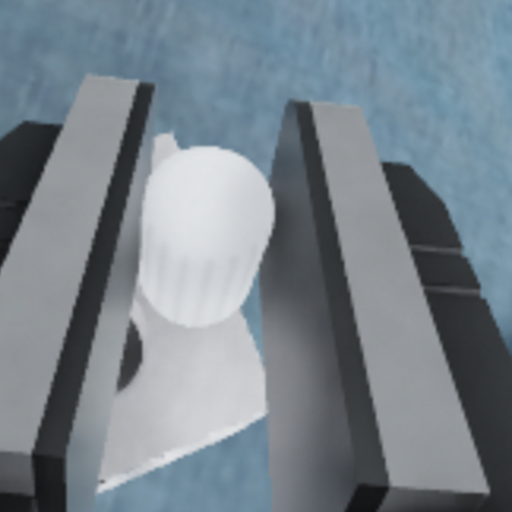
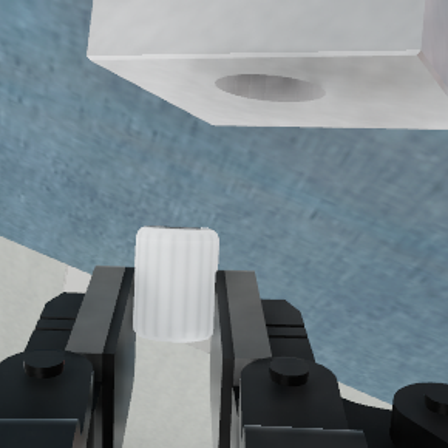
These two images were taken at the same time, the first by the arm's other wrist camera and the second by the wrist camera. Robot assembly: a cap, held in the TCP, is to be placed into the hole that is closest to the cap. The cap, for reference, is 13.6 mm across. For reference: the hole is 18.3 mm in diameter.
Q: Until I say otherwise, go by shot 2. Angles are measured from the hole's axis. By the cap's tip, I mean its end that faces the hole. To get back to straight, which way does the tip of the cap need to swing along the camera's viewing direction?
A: Away from the camera
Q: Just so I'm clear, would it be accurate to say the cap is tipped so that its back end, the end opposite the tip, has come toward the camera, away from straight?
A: No
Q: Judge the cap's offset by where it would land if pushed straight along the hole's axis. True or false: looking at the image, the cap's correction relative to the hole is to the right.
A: True
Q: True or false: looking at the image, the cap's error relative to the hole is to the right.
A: False
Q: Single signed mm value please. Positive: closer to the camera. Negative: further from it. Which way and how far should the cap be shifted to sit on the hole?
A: 2.9
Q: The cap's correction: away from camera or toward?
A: Toward the camera.
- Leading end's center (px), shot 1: (194, 274)
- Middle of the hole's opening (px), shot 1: (85, 337)
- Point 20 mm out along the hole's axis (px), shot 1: (85, 298)
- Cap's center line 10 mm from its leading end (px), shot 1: (202, 235)
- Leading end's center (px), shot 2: (178, 227)
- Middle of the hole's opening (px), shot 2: (270, 88)
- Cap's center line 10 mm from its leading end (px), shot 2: (175, 287)
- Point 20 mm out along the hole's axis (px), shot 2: (257, 208)
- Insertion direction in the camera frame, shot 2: [0.11, -0.99, 0.10]
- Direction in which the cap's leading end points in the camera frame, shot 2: [0.04, -1.00, -0.01]
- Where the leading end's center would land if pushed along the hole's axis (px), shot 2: (193, 84)
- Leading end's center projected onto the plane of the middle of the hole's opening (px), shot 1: (172, 326)
